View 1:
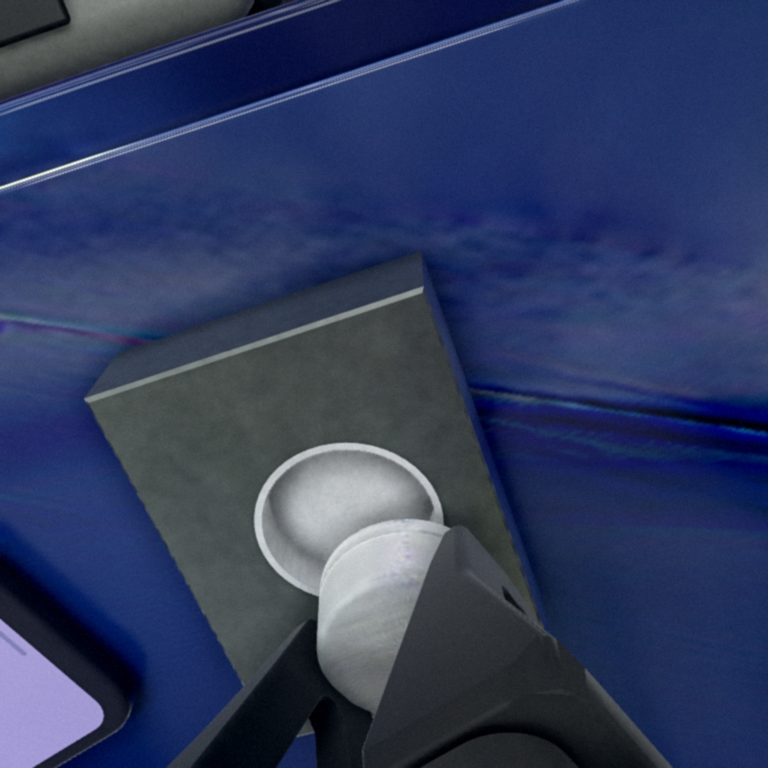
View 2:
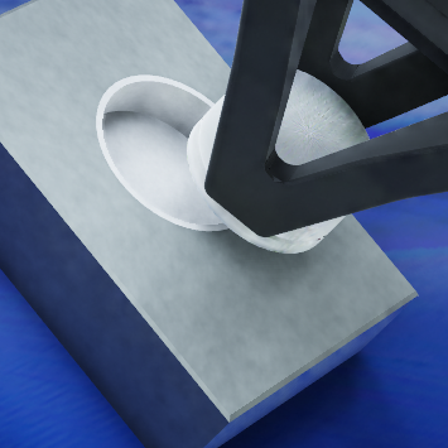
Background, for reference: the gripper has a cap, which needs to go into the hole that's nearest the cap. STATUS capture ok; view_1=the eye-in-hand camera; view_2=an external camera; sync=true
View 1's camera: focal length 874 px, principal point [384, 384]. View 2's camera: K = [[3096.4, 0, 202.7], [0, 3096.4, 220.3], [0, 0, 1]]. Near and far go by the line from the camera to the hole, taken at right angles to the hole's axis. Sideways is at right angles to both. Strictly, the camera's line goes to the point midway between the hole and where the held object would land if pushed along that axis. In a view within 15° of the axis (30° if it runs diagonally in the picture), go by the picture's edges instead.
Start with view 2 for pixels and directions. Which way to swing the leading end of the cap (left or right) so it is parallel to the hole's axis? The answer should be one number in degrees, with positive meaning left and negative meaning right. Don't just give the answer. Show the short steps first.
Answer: Leading end at [258, 181]
10 mm back along its center line: [289, 150]
If it were straight, that would be at [288, 150]
The difference has a component of 1.0 px right
At about 5.59 px/mm, that's 1.0 / 5.59 = 0.2 mm
Its tail end leans asin(0.2 / 10) = 1° that way, so its leading end points left
Answer: -1

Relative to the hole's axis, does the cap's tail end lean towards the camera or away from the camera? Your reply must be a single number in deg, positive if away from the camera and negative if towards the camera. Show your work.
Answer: If it were straight, the cap would be seen about 50° from end-on
It's seen about 51° from end-on
Its tail end leans 51 - 50 = 1° away from the camera, so its leading end points towards the camera
Answer: 1

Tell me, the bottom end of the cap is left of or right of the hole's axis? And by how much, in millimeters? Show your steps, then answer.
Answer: Leading end at [258, 181], hole at [178, 152]
Gap along the axis ≈ 4.9 mm
Pushed straight in, it lands at [244, 196]
Its miss has a component of 79.1 px right
Scale that way ≈ 5.51 px/mm
Offset = 79.1 / 5.51 = 14.4 mm
Answer: 14.4 mm right

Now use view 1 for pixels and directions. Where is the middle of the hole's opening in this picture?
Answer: [348, 525]

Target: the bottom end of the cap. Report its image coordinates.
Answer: [405, 590]

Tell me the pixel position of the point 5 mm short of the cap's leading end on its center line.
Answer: [406, 608]

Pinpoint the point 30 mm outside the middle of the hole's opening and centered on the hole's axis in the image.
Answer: [338, 640]

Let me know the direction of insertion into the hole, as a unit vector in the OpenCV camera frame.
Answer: [0.02, -0.43, 0.90]

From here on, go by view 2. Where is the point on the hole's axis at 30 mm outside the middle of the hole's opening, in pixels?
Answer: [265, 55]

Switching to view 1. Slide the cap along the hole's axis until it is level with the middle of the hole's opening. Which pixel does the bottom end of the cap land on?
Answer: [405, 573]
